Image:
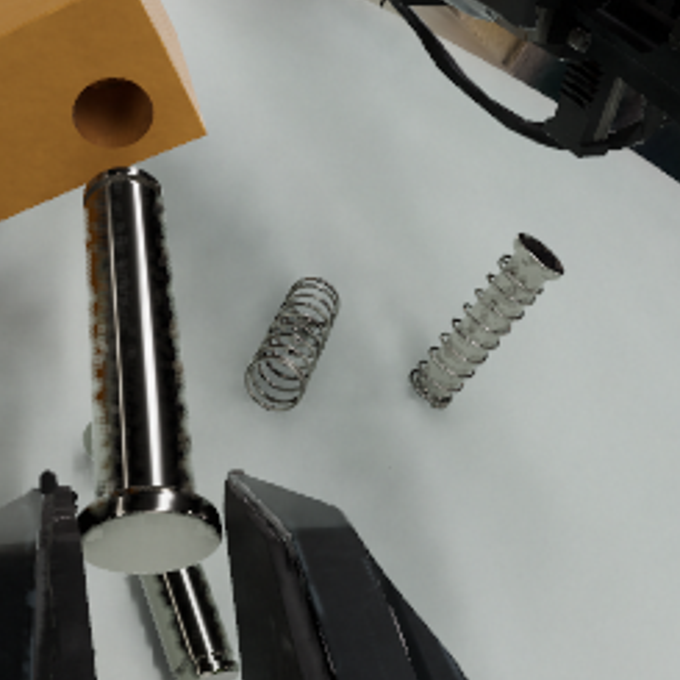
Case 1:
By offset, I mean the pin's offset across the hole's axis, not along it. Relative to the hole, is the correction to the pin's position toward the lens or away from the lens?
Toward the lens

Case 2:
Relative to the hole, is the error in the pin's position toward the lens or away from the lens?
Away from the lens

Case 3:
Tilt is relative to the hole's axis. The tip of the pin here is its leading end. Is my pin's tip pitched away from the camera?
No.

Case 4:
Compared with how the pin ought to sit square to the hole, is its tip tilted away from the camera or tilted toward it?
Toward it

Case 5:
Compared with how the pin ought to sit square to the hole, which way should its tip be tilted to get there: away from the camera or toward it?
Away from the camera
